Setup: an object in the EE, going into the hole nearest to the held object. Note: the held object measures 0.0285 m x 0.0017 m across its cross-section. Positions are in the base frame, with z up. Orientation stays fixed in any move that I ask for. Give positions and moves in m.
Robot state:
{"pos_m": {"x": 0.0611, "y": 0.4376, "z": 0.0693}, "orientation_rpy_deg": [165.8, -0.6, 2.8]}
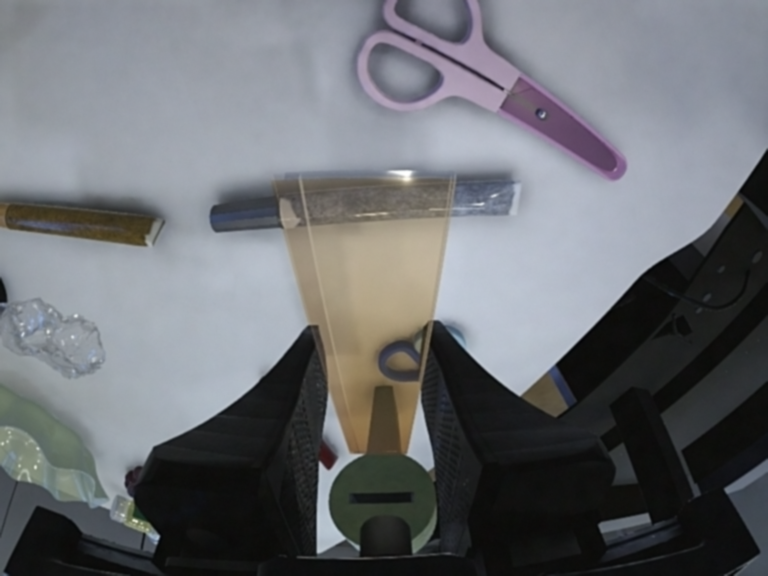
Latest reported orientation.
[165.8, -0.6, 2.8]
